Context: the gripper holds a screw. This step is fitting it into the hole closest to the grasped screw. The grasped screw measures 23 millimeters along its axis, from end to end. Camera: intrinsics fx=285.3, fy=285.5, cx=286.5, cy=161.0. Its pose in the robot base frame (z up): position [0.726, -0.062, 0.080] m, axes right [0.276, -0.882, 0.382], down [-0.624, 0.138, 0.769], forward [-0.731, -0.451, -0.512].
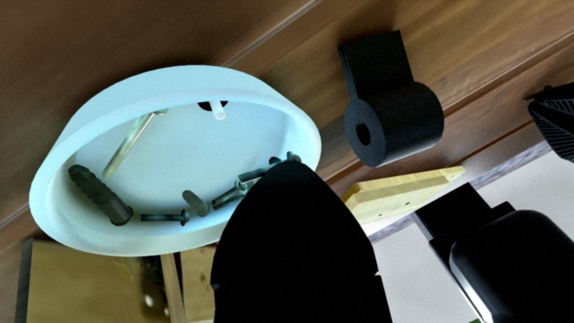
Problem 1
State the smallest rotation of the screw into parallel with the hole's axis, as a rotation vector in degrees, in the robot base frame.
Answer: [0, 0, 1]
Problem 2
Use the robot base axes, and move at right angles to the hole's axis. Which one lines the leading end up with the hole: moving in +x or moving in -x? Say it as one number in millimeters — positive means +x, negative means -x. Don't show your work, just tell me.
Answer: 1
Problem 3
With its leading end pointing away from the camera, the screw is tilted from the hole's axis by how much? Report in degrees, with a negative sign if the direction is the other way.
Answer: 1
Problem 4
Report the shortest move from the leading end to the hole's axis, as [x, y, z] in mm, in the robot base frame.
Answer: [0.5, 0.2, -1.7]
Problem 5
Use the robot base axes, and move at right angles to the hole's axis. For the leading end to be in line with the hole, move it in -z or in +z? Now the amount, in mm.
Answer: -z, 2 mm
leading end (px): [300, 159]
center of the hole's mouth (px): [363, 133]
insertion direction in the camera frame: [0.92, -0.31, 0.22]
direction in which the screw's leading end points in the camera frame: [0.92, -0.31, 0.24]
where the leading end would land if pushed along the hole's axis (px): [365, 137]
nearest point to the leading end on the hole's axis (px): [298, 155]
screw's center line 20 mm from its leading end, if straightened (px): [247, 177]
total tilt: 1 degree
